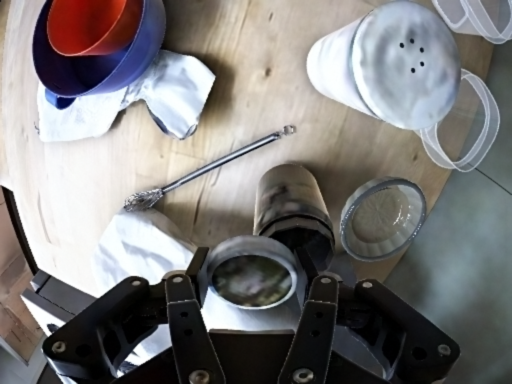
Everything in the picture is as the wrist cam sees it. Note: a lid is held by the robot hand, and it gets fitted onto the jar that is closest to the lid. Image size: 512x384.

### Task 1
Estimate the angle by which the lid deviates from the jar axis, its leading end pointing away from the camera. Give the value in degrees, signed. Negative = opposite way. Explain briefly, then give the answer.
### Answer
If it were straight, the lid would be seen about 46° from end-on
It's seen about 46° from end-on
Its back end leans 46 - 46 = 0°
Answer: 0
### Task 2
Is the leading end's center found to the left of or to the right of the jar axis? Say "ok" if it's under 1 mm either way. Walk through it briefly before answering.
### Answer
Leading end at (252, 269), jar at (296, 257)
Gap along the axis ≈ 3.4 mm
Pushed straight on, it lands at (252, 265)
Its miss has a component of 44.6 px to the left
Scale that way ≈ 1.64 px/mm
Offset = 44.6 / 1.64 = 27.2 mm
Answer: Left
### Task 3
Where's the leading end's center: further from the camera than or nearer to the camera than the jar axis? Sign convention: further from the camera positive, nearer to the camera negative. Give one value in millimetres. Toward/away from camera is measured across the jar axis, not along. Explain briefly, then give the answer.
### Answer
Leading end at (252, 269), jar at (296, 257)
Gap along the axis ≈ 3.4 mm
Pushed straight on, it lands at (252, 265)
Its miss has a component of 6.2 px further from the camera
Scale that way ≈ 1.17 px/mm
Offset = 6.2 / 1.17 = 5.3 mm
Answer: 5.3
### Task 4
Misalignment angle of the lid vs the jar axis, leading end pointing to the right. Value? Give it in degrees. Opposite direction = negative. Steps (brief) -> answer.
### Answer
Leading end at (252, 269)
10 mm back along its center line: (251, 281)
If it were straight, that would be at (251, 281)
The difference has a component of 0.3 px to the right
At about 1.73 px/mm, that's 0.3 / 1.73 = 0.2 mm
Its back end leans asin(0.2 / 10) = 1° that way, so its leading end points to the left
Answer: -1
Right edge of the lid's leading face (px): (297, 267)
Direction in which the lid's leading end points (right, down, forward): [0.02, -0.47, 0.88]
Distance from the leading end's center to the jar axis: 27.7 mm
